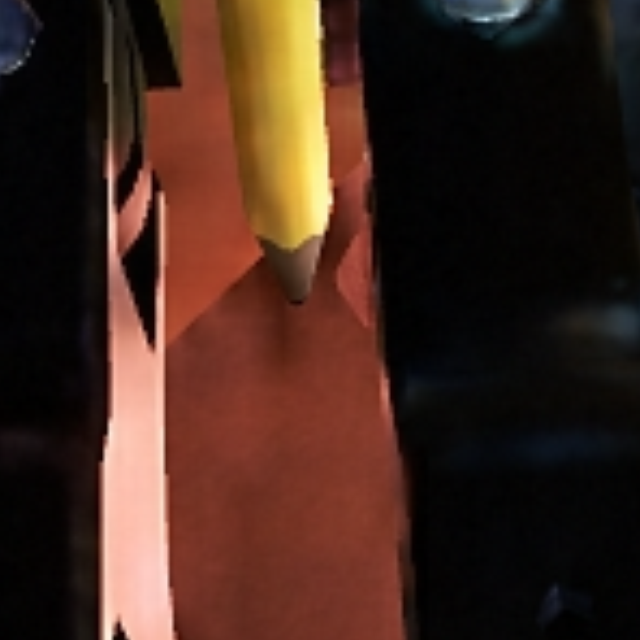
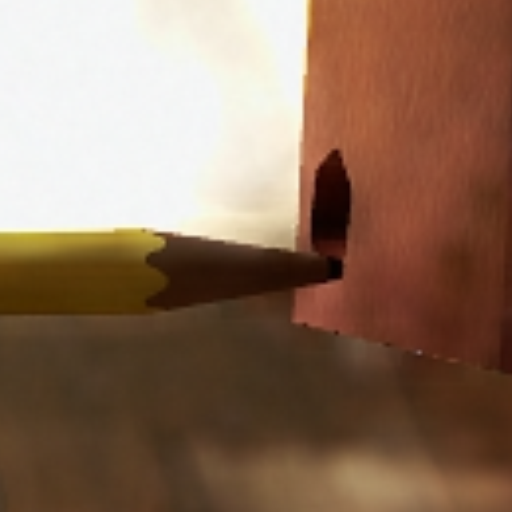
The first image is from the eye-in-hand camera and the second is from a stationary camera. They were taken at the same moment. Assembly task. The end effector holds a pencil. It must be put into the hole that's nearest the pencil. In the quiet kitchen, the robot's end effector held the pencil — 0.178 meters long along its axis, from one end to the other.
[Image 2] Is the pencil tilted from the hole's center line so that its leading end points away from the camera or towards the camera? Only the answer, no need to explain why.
Towards

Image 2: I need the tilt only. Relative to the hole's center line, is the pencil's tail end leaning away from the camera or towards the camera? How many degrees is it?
Away, 3 deg

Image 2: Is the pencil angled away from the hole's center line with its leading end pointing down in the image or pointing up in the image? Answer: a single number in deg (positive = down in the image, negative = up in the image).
-3

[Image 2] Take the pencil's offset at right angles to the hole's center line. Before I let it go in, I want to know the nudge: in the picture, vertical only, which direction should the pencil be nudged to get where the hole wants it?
Up

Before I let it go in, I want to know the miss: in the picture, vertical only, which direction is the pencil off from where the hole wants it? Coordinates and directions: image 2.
Down

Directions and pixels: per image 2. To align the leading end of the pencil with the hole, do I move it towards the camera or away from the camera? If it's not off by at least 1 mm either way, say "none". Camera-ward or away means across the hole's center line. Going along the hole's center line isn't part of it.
Away

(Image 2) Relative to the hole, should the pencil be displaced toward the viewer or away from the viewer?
Away from the viewer
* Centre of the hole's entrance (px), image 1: x=401, y=274
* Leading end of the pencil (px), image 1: x=297, y=298
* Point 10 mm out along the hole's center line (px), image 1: x=398, y=227
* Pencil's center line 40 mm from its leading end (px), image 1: x=271, y=55
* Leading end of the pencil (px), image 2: x=344, y=269
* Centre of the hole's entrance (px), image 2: x=329, y=213
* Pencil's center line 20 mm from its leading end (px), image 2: x=106, y=272
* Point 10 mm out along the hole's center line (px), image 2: x=218, y=210
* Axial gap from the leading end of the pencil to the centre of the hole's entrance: 1 mm
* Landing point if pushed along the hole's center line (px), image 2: x=358, y=269
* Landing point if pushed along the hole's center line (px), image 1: x=297, y=303
